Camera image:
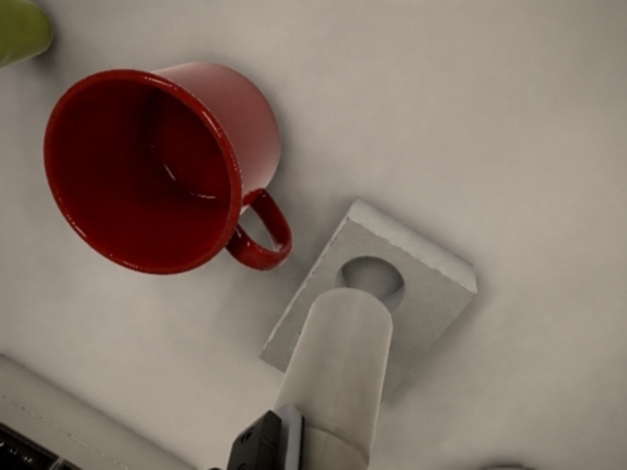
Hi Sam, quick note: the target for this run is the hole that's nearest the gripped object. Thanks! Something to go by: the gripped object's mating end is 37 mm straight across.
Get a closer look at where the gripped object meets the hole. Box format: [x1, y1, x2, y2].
[160, 80, 550, 470]
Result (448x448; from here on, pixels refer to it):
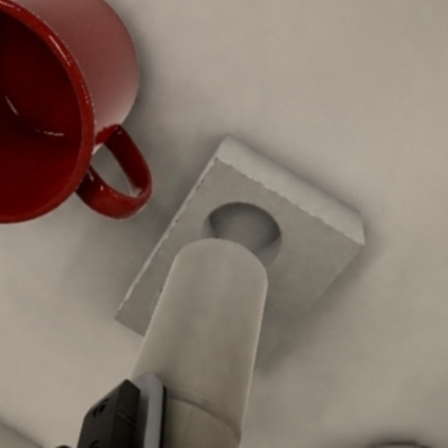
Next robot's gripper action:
Tilt the gripped object's rear end 9.5° nearer to the camera, pivoting on its leading end. Move the gripped object 4.5 mm to the right and 9.9 mm further from the camera. Then guide it straight in.
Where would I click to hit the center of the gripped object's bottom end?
(220, 272)
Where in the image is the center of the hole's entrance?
(240, 238)
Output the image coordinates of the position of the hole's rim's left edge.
(201, 227)
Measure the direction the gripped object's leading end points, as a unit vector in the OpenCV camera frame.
[0.25, -0.54, 0.80]
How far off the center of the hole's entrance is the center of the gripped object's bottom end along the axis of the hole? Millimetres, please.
45.7 mm
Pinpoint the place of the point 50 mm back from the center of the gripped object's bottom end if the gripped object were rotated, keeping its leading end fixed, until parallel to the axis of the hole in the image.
(195, 361)
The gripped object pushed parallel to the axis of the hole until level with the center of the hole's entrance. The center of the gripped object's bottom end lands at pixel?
(236, 217)
